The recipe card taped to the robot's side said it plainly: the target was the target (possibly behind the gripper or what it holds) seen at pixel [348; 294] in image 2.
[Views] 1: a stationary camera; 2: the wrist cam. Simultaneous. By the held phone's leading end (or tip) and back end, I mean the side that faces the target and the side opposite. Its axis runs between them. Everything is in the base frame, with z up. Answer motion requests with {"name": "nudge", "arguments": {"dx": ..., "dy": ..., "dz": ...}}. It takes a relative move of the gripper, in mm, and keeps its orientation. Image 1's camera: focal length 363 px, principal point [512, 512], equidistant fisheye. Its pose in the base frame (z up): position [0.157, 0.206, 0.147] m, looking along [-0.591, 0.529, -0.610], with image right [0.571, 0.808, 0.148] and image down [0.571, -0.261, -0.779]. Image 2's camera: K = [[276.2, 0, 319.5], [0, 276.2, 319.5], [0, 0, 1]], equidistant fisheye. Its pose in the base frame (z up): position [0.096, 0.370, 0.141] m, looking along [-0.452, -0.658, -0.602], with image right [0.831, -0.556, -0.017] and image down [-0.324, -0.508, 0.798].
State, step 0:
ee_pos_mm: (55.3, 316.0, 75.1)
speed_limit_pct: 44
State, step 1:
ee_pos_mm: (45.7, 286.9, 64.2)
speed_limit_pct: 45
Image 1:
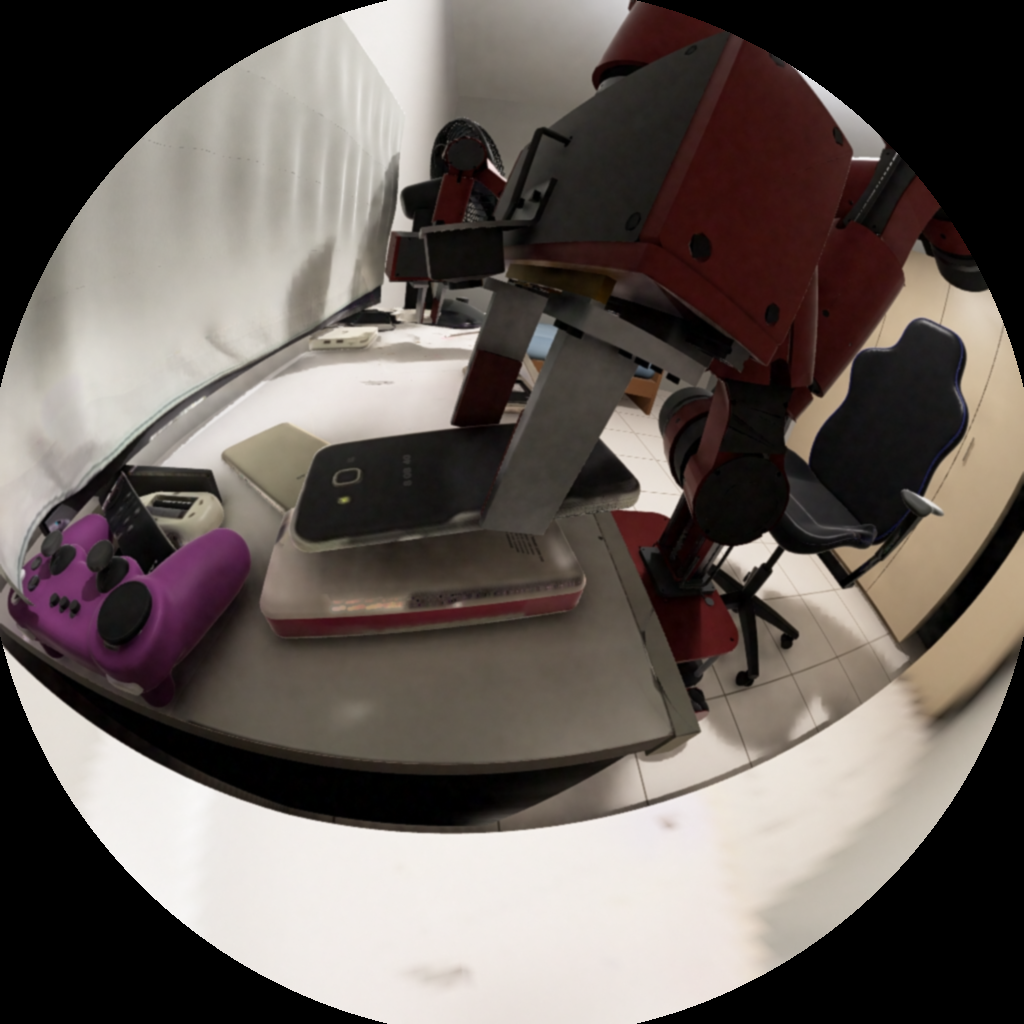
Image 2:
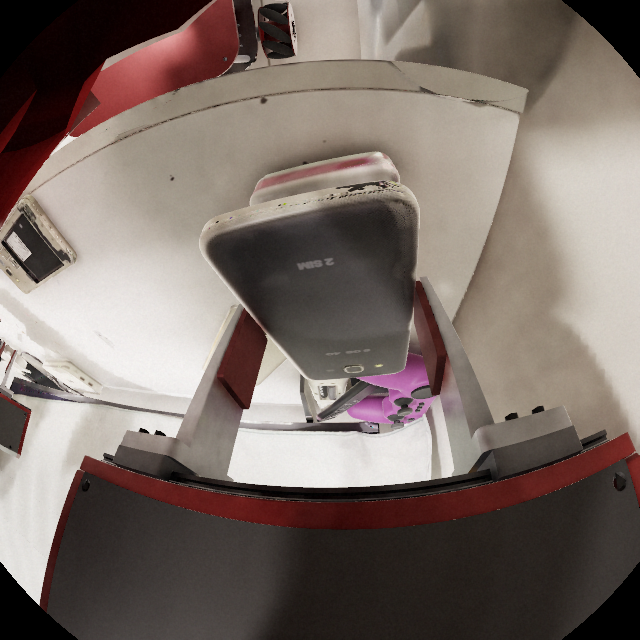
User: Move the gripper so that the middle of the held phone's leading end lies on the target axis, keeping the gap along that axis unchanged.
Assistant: {"name": "nudge", "arguments": {"dx": -2.9, "dy": -19.8, "dz": 0.0}}
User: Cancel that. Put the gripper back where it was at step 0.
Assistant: {"name": "nudge", "arguments": {"dx": 9.6, "dy": 29.1, "dz": 10.9}}
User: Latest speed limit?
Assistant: 45%
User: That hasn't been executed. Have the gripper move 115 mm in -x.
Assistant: {"name": "nudge", "arguments": {"dx": -115.0, "dy": 0.0, "dz": 0.0}}
